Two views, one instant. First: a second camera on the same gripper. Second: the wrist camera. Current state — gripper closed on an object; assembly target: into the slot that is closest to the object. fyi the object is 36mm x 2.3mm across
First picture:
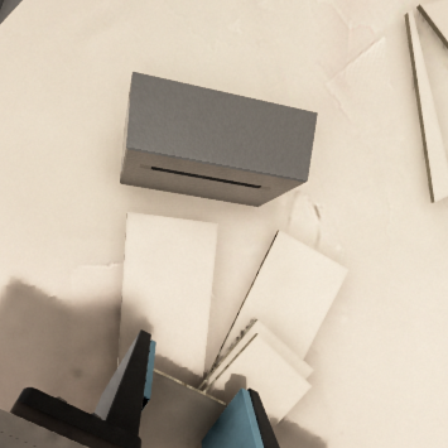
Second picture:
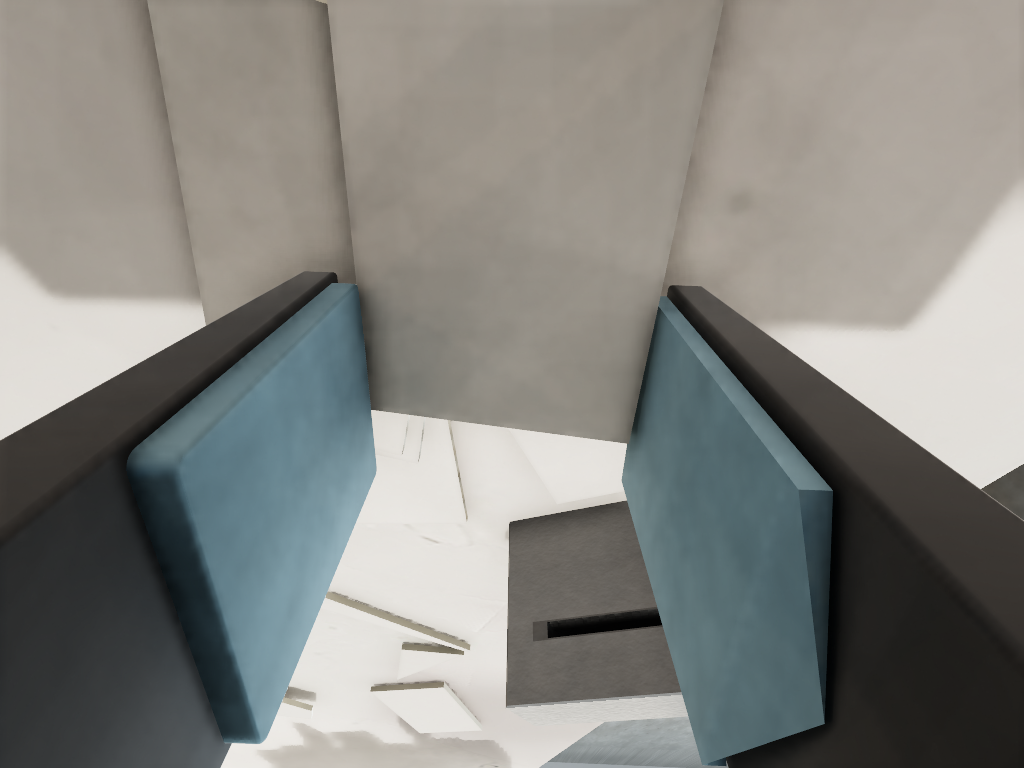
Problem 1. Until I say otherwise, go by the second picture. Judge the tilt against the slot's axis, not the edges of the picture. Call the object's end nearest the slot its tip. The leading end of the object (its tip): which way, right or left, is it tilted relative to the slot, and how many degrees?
Left, 24°

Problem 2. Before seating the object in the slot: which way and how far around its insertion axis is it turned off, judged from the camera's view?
clockwise 5°

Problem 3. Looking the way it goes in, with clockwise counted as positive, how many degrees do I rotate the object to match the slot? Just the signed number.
-5

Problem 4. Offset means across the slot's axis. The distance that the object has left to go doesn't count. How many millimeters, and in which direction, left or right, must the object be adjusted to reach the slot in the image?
2 mm, right

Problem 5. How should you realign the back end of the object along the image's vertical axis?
Tilt it down

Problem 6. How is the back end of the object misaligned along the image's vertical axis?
Tilted up

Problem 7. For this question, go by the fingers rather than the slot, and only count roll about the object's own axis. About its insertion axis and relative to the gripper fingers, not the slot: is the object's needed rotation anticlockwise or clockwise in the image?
anticlockwise

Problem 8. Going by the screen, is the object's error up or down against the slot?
The error is up on the screen.

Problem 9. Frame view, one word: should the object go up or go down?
down

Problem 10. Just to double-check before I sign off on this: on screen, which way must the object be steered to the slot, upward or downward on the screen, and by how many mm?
Downward, 4 mm
